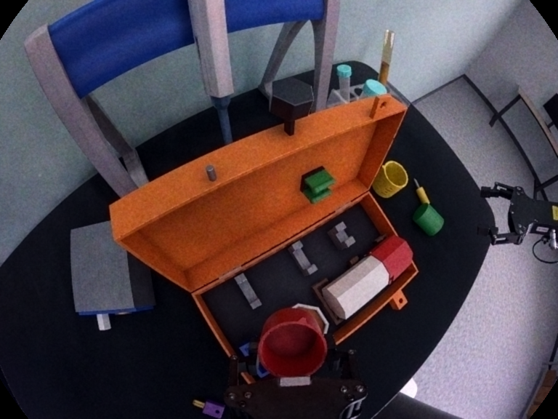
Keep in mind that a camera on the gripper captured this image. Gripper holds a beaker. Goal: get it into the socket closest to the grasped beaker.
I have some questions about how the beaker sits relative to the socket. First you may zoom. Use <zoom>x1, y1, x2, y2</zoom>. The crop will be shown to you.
<zoom>190, 220, 370, 400</zoom>
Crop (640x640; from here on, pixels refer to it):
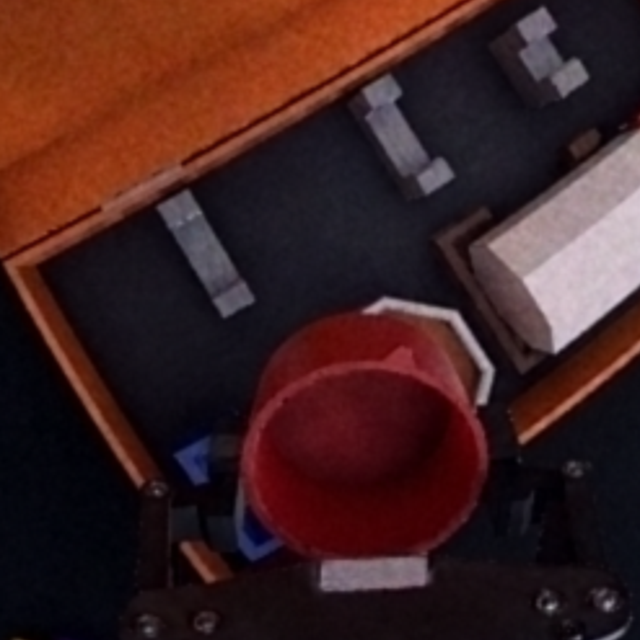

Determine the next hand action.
Swing the beaker's tail end 9 deg right and 10 deg up in the image, pivoting on its leading end. Shift the beaker 0.0270 m right and 0.0086 m down in the image. Then guide it straight in.

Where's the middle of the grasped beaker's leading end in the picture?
[359, 405]

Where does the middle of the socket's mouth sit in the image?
[400, 392]

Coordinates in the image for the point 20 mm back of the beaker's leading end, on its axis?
[361, 433]

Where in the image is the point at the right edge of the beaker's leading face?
[460, 404]

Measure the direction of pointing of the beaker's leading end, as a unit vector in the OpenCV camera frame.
[0.02, 0.17, 0.98]

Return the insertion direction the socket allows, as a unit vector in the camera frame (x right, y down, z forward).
[-0.14, 0.34, 0.93]

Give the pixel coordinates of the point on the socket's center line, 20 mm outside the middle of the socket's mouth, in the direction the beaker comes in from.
[415, 402]

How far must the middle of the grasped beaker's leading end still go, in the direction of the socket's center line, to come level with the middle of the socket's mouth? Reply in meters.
Hard to tell from this far: roughly 0.0540 to 0.0840 m. A closer look would settle it.

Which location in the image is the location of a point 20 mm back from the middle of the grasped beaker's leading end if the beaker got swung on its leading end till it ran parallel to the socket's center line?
[374, 420]

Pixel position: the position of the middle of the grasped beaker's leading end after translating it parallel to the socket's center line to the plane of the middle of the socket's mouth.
[325, 372]
